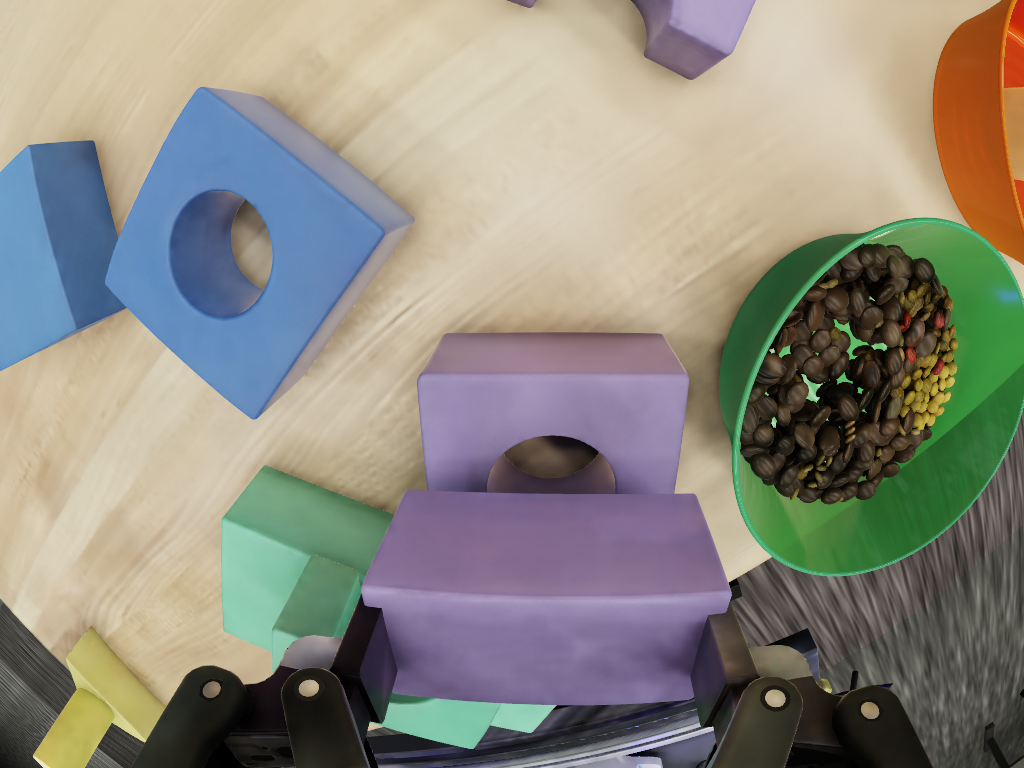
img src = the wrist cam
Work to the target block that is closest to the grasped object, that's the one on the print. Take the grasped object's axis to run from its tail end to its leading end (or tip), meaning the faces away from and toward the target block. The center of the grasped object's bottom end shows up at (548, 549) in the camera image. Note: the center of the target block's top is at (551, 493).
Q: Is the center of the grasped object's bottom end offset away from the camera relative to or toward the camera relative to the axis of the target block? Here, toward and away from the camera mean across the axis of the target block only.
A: Away

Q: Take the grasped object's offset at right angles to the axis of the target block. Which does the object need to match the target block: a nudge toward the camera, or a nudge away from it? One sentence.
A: It needs a nudge toward the camera.

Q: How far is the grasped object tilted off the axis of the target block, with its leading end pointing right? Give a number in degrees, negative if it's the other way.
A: 1
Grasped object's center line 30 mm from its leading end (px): (546, 631)
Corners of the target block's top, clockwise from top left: (413, 373), (692, 374), (659, 583), (437, 581)
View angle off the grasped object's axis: 40°
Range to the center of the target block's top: 15.9 cm
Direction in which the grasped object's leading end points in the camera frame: [0.07, -0.38, 0.92]
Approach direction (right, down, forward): [0.06, -0.38, 0.92]
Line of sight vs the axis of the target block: 34°
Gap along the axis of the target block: 20.0 mm
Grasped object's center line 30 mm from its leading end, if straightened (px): (548, 631)
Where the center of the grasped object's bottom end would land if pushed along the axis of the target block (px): (549, 507)
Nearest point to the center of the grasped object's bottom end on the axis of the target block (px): (551, 534)
